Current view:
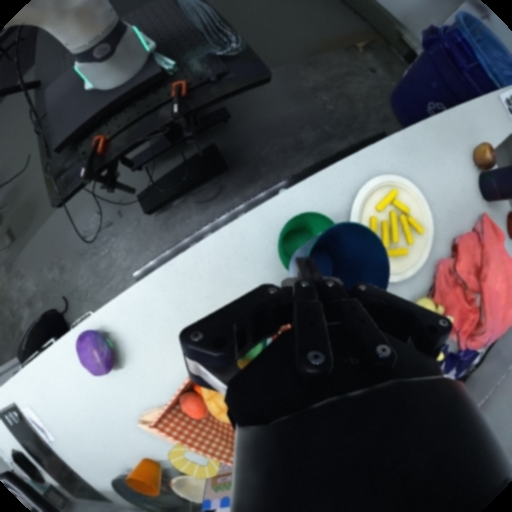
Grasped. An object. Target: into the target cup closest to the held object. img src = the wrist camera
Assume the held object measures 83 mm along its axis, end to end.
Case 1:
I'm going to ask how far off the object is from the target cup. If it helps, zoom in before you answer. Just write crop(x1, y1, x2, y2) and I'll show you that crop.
crop(200, 200, 370, 370)
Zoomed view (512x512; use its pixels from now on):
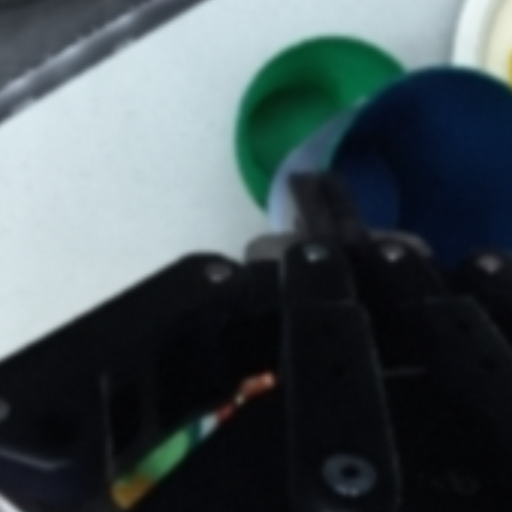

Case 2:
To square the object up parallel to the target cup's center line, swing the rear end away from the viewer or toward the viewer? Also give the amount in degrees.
5.7° toward

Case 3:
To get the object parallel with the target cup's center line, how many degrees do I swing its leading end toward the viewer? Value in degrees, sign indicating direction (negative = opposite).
-5.7

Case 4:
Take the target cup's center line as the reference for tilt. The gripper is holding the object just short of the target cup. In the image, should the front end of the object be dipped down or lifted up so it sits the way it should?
up

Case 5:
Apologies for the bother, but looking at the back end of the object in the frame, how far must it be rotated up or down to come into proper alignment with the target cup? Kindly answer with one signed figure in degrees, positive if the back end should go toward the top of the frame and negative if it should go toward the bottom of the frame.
-5.0°
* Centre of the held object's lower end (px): (336, 205)
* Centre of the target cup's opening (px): (337, 139)
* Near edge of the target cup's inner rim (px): (240, 114)
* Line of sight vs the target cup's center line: 15.4°

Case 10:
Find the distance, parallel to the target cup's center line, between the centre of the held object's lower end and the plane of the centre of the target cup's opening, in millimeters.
Hard to tell from this far: probably 6 to 34 mm. A closer look would help.
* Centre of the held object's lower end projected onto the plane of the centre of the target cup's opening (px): (326, 201)
